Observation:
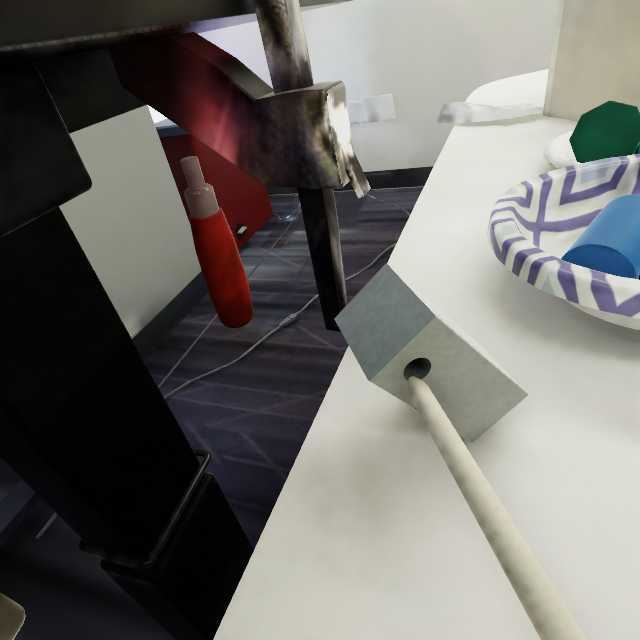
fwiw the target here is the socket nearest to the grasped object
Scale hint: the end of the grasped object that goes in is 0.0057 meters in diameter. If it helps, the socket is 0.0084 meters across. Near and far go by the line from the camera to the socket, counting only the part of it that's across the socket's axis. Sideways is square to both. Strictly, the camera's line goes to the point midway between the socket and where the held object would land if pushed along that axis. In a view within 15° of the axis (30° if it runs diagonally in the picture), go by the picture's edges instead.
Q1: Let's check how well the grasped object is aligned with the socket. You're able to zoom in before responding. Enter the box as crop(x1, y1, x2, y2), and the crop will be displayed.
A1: crop(370, 340, 480, 450)
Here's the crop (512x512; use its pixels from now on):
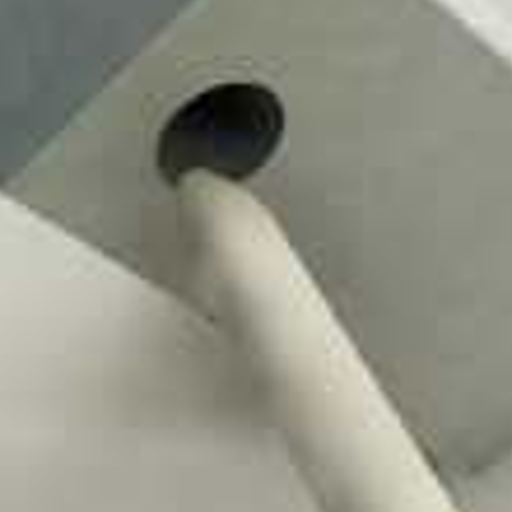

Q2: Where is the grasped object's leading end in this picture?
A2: (195, 182)

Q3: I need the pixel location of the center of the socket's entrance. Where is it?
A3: (220, 138)

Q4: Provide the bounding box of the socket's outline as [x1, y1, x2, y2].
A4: [154, 82, 285, 193]

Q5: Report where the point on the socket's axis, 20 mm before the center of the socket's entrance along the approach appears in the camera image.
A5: (394, 379)

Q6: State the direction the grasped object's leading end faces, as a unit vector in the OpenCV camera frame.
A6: [-0.15, -0.46, 0.87]

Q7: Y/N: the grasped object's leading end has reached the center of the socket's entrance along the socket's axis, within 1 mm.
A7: Yes

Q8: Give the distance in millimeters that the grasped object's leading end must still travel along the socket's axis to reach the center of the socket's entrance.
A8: 0.7 mm

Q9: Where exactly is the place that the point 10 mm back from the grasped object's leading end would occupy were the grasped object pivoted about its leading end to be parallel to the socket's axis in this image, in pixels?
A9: (273, 296)

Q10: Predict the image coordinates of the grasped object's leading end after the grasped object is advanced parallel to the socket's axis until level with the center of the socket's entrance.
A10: (190, 175)

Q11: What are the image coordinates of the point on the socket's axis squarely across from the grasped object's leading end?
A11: (225, 145)

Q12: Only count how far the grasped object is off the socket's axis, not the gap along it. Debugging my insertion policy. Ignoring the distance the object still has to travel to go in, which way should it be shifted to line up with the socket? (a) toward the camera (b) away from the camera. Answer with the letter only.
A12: a

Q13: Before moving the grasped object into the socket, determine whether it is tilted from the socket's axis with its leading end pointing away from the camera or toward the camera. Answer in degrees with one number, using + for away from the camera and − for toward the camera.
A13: 8

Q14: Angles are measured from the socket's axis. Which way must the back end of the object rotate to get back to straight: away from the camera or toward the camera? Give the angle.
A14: Away from the camera, 8°

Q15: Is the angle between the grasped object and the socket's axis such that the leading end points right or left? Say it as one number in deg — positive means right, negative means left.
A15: 3
